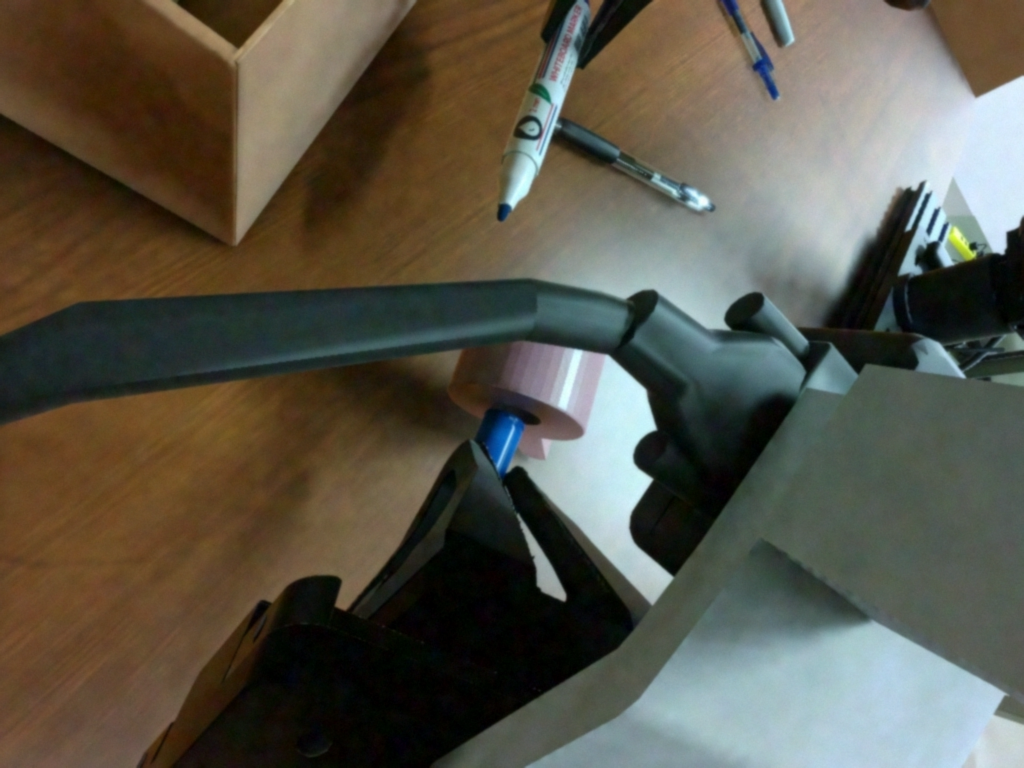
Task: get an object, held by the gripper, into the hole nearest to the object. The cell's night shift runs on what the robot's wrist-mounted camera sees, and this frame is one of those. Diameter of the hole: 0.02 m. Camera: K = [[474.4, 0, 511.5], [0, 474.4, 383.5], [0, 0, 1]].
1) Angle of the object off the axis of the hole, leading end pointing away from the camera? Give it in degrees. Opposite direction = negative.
7
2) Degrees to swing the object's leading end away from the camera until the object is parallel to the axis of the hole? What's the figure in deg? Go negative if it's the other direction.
-7
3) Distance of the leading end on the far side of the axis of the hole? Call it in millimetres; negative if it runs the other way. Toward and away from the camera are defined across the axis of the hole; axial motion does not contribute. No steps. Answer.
-4.2
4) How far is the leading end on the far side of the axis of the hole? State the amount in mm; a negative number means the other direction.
-4.2
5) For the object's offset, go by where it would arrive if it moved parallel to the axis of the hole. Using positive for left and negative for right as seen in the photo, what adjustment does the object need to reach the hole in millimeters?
-2.8 mm
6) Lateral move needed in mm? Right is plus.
2.8 mm
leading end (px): (504, 419)
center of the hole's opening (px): (514, 414)
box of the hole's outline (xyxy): [488, 403, 540, 425]
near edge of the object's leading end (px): (507, 411)
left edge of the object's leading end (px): (485, 411)
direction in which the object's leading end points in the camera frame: [0.36, -0.83, 0.43]
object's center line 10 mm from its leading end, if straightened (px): (496, 446)
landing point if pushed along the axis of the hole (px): (508, 409)
